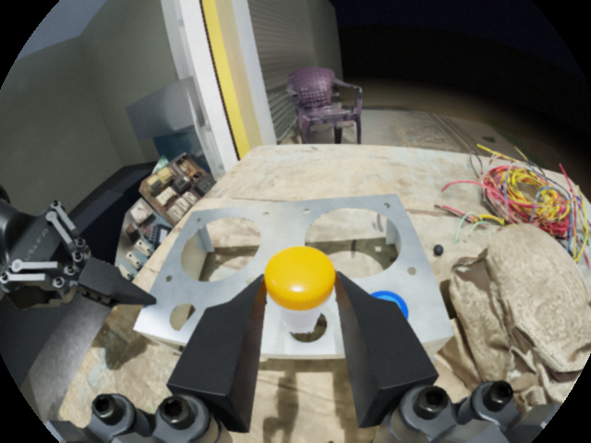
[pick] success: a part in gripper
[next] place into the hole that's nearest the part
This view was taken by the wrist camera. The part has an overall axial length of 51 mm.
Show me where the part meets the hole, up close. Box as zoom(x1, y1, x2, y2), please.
zoom(240, 250, 370, 380)
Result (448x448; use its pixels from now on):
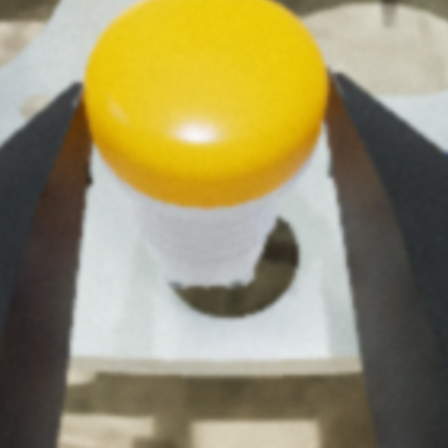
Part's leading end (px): (205, 258)
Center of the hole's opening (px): (231, 256)
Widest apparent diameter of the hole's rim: 134 px
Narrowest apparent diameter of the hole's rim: 119 px
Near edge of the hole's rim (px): (250, 315)
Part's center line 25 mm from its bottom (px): (205, 177)
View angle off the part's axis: 26°
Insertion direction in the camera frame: [0.14, 0.75, 0.64]
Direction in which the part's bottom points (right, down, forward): [0.02, 0.79, 0.61]
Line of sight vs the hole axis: 23°
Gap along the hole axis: 2 mm
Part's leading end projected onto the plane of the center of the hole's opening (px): (207, 263)
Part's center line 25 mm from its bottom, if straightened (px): (181, 186)
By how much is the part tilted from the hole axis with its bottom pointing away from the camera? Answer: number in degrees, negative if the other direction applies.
-1
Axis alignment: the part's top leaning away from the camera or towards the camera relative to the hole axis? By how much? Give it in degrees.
1° away
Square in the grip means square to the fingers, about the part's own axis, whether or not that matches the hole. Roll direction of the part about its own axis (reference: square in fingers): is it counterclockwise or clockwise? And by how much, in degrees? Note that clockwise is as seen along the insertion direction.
0°
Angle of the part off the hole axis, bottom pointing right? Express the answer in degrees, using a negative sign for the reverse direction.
-8
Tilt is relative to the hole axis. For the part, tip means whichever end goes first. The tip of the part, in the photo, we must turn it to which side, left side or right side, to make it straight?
right
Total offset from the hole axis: 4 mm
